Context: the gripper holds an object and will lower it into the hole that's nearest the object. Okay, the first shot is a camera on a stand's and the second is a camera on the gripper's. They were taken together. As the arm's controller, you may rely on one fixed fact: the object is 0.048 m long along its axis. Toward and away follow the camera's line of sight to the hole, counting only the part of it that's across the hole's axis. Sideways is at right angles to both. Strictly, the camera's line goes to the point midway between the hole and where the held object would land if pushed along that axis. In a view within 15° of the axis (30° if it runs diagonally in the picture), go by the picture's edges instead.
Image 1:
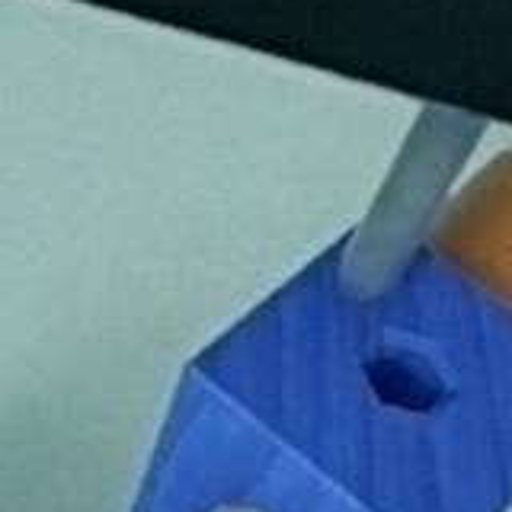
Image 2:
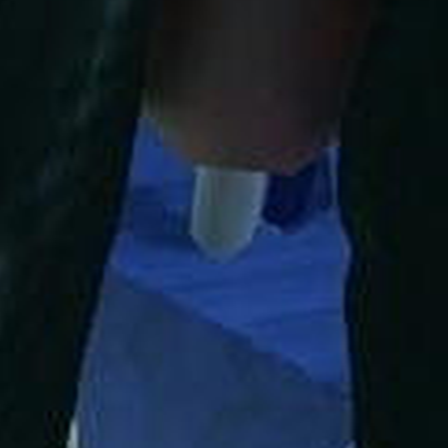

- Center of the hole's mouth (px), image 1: (408, 371)
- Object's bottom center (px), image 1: (354, 296)
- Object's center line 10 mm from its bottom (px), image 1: (408, 197)
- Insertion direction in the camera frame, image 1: [-0.24, 0.62, 0.75]
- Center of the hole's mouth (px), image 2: (281, 181)
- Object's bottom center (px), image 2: (219, 243)
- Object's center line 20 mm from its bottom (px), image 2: (241, 101)
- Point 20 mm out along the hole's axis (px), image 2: (313, 42)
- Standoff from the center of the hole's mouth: 1.1 mm
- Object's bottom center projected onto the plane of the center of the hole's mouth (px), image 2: (218, 249)
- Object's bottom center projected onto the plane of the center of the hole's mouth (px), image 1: (349, 305)
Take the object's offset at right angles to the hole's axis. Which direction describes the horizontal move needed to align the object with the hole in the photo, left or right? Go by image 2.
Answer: Right
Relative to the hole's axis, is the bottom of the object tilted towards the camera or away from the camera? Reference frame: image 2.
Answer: Towards
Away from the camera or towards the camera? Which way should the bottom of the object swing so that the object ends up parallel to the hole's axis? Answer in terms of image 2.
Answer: Away
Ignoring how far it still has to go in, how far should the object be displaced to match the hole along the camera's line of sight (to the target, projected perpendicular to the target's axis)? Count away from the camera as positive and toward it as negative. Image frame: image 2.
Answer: +5.7 mm
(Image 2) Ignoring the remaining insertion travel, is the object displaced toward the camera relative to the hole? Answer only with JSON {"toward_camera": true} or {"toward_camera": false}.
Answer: {"toward_camera": true}
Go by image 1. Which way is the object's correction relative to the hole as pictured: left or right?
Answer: Right
